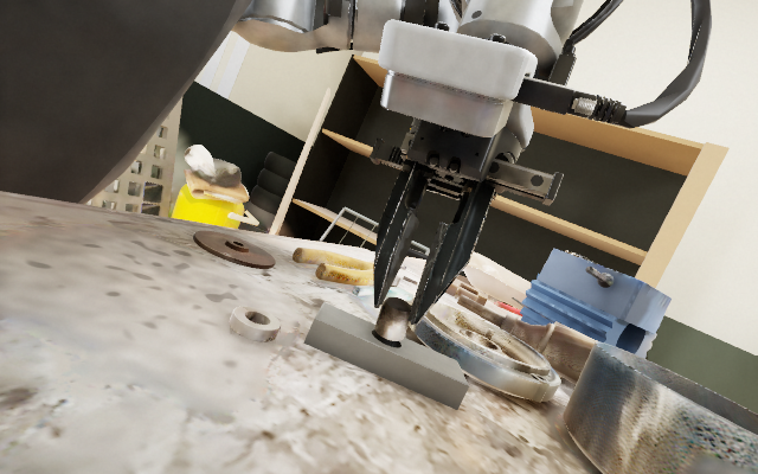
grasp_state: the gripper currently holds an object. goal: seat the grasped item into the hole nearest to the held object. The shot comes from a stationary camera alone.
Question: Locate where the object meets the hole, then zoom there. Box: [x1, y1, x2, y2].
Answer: [340, 280, 460, 400]
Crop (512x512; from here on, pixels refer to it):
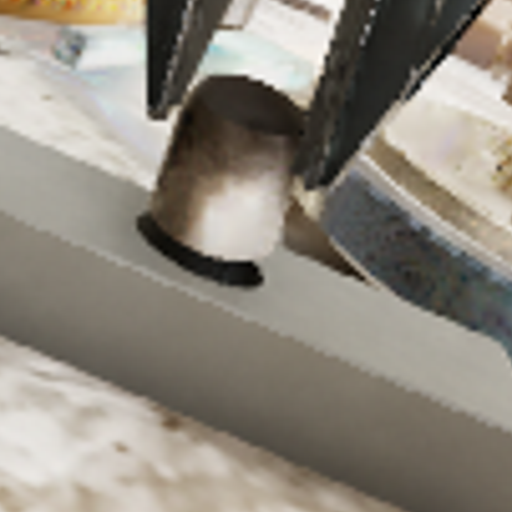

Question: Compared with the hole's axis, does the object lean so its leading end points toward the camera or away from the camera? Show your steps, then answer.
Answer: If it were straight, the object would be seen about 73° from end-on
It's seen about 63° from end-on
Its back end leans 73 - 63 = 10° toward the camera, so its leading end points away from the camera
Answer: Away

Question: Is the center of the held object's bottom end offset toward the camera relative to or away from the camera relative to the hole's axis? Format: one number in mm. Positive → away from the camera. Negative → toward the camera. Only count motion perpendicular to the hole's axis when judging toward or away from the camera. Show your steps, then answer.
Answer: Leading end at x=211, y=220, hole at x=199, y=248
Gap along the axis ≈ 3.6 mm
Pushed straight in, it lands at x=199, y=246
Its miss has a component of 2.2 px away from the camera
Scale that way ≈ 2.56 px/mm
Offset = 2.2 / 2.56 = 0.9 mm
Answer: 0.9

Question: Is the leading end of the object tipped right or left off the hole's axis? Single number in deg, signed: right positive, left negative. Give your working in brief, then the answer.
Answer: Leading end at x=211, y=220
10 mm back along its center line: x=236, y=150
If it were straight, that would be at x=245, y=149
The difference has a component of 7.7 px left
At about 8.23 px/mm, that's 7.7 / 8.23 = 0.9 mm
Its back end leans asin(0.9 / 10) = 5° that way, so its leading end points right
Answer: 5

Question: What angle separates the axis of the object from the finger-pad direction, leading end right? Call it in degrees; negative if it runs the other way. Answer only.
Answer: 0

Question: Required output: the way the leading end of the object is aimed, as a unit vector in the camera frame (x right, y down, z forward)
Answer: [-0.29, 0.93, 0.24]

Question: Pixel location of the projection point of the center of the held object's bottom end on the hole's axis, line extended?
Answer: x=211, y=222
